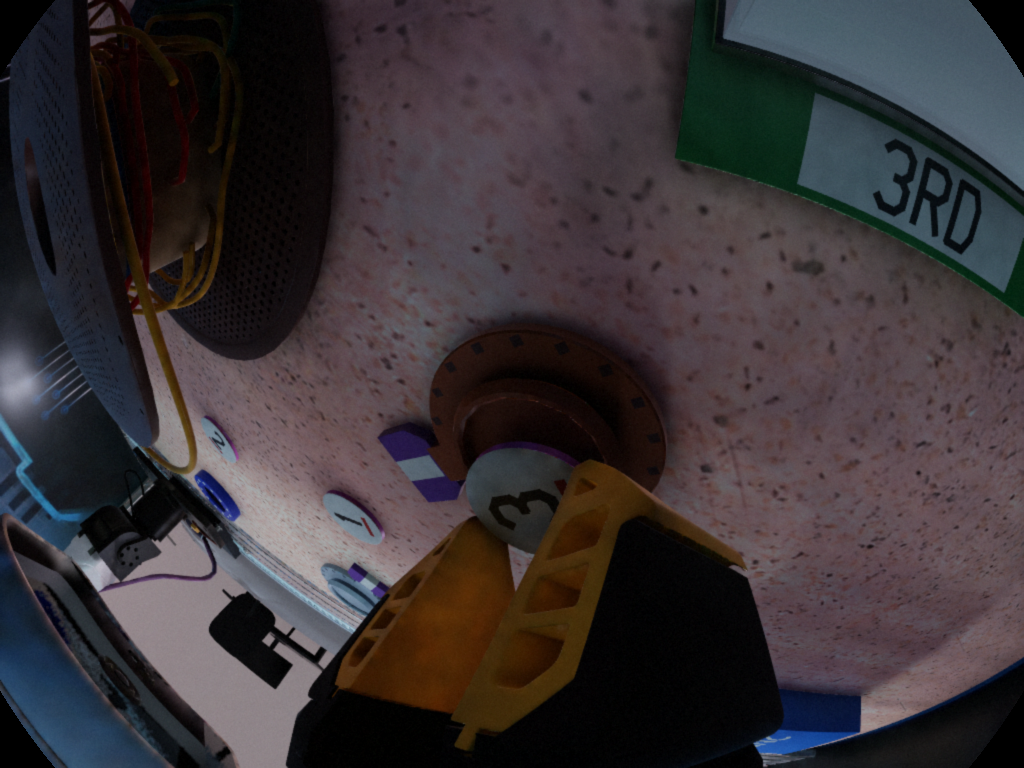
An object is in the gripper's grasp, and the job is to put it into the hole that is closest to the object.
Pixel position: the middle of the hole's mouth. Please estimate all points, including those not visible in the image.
(529, 463)

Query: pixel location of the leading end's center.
(537, 501)

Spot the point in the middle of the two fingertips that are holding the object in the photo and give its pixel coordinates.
(535, 502)

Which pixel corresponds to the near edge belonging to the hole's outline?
(552, 408)

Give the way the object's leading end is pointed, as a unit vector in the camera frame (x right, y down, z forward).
[0.38, -0.46, 0.80]

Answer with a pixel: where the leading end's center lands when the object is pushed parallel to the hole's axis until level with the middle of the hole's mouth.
(545, 483)

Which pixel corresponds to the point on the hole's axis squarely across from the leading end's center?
(520, 480)

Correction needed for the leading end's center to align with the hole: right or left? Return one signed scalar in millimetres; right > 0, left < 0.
-6

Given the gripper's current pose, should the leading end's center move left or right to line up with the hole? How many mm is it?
Left, 6 mm

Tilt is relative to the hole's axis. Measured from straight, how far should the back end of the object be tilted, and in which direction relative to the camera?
4°, away from the camera

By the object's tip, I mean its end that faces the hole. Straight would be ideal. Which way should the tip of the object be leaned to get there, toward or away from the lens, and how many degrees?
Toward the lens, 4°

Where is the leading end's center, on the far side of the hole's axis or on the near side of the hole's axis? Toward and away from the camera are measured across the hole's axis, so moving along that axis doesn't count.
Far side

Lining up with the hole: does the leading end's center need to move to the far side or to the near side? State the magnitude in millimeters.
Near side, 5 mm

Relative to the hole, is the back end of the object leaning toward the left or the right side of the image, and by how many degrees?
Toward the left side, 2 degrees

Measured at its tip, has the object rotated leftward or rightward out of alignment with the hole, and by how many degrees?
Rightward, 2°
